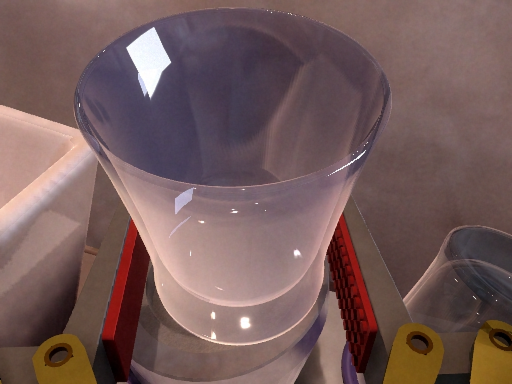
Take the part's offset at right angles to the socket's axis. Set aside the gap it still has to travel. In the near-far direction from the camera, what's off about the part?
It's too near the camera.
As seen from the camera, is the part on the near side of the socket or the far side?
near
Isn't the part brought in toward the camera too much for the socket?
Yes
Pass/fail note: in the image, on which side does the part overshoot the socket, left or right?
Right
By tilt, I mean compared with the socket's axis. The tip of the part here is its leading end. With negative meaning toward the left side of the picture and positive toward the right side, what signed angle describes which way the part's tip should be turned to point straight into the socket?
+6°
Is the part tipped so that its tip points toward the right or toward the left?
Its tip points toward the left.
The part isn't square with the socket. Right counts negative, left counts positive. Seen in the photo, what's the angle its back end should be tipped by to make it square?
6°
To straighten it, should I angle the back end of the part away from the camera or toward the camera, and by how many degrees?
Away from the camera, 8 degrees
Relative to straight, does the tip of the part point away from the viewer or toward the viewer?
away
